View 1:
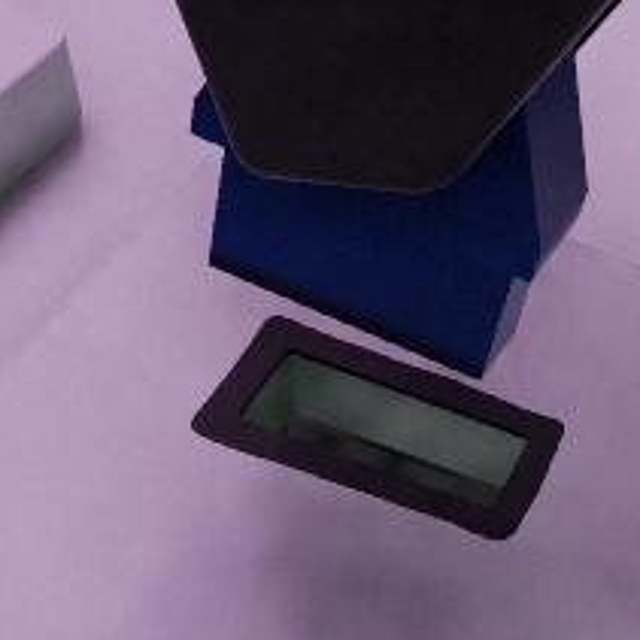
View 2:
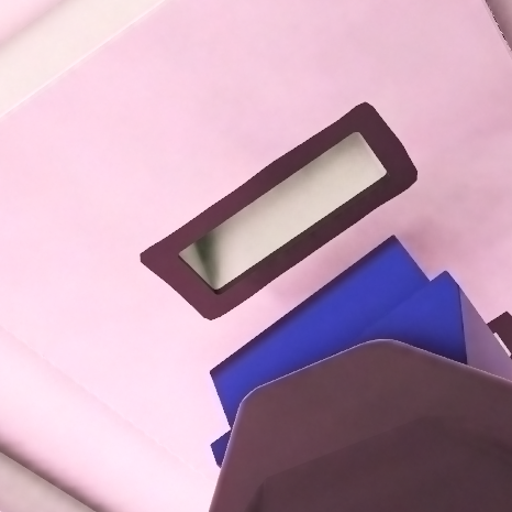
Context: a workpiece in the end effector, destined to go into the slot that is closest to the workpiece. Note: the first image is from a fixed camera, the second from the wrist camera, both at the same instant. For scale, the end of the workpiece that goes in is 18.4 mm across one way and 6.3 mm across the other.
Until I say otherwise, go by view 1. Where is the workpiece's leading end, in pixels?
[368, 299]
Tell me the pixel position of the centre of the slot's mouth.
[388, 426]
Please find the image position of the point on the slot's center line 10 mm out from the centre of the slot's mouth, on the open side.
[389, 343]
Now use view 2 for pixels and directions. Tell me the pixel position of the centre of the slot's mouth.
[285, 215]
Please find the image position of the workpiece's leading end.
[321, 327]
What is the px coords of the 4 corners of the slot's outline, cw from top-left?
[174, 255], [358, 128], [392, 177], [217, 297]
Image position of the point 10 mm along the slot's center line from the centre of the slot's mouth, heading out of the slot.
[325, 290]
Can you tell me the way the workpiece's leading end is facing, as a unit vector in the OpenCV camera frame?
[-0.29, -0.43, 0.86]
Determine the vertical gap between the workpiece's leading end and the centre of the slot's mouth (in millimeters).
13.4 mm
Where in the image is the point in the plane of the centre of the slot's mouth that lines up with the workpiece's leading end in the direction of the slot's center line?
[269, 224]
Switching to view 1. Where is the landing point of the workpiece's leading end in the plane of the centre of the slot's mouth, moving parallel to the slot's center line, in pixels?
[368, 416]
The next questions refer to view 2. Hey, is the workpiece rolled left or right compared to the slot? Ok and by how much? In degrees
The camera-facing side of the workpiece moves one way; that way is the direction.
0°
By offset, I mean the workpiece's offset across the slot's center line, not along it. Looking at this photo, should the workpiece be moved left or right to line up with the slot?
It should be moved right.
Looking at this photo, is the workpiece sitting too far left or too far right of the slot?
It's sitting too far left.
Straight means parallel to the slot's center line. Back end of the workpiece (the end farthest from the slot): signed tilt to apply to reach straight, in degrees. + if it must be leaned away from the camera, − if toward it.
15°
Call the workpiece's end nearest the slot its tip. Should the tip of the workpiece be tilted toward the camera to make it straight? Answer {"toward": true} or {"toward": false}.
{"toward": true}
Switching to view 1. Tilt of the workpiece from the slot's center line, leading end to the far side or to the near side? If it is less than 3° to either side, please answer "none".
near side
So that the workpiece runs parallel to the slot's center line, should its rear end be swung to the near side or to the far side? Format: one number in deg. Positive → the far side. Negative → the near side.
-11
